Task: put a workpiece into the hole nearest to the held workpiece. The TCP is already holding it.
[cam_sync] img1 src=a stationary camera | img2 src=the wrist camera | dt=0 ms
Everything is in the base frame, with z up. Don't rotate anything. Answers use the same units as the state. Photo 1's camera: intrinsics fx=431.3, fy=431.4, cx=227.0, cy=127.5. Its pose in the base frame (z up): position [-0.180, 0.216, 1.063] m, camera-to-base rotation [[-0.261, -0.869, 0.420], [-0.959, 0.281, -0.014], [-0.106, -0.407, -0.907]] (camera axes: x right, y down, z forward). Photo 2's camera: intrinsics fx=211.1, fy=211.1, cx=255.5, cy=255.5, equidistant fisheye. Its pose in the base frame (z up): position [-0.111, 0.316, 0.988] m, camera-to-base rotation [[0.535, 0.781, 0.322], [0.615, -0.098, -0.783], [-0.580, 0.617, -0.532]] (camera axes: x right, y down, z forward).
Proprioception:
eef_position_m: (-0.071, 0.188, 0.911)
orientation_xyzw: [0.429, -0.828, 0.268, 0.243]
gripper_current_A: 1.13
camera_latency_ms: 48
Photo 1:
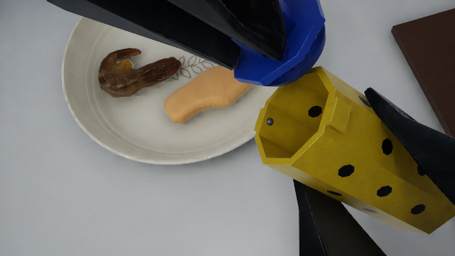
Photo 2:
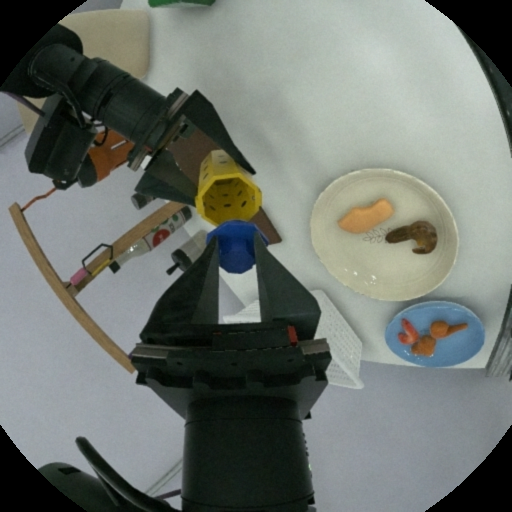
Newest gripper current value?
1.13 A
